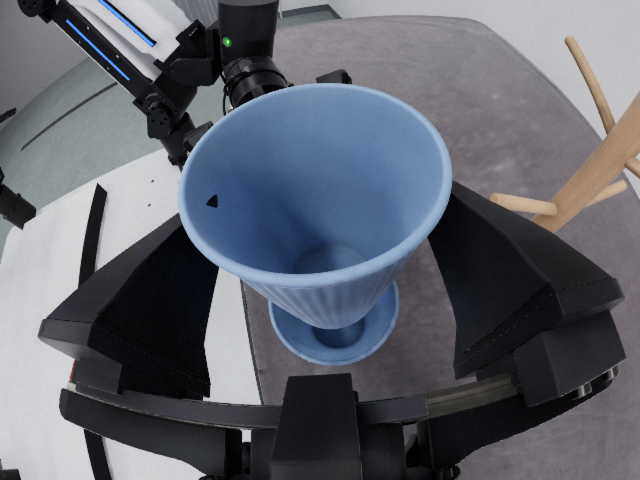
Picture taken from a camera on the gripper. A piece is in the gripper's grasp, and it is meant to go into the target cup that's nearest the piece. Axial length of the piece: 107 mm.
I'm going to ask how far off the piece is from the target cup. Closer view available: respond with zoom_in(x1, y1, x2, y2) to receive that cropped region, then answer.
zoom_in(160, 100, 530, 470)
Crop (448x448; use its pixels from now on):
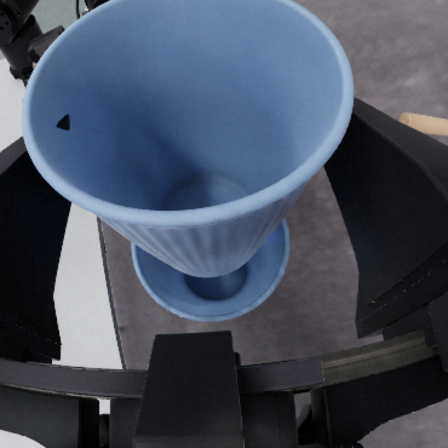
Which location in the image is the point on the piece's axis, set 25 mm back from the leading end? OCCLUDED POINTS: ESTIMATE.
(204, 203)
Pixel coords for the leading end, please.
(207, 224)
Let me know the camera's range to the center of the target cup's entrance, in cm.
17.4 cm
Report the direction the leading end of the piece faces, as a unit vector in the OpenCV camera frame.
[0.10, 0.50, 0.86]
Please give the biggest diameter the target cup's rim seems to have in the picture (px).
149
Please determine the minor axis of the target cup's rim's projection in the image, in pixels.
143
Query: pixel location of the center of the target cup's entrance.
(209, 240)
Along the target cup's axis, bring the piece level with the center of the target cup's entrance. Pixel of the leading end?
(208, 226)
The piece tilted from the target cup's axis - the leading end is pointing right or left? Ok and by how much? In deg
0°
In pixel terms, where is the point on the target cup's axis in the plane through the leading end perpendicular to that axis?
(209, 238)
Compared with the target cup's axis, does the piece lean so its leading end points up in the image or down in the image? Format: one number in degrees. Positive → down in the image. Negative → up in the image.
6
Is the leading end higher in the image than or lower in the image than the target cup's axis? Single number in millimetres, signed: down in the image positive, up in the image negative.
-7.6
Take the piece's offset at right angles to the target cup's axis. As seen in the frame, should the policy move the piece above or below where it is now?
Below
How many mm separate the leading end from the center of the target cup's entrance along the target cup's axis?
Can't tell exactly when looking along the axis: roughly 0 to 11 mm. A side view would settle it.
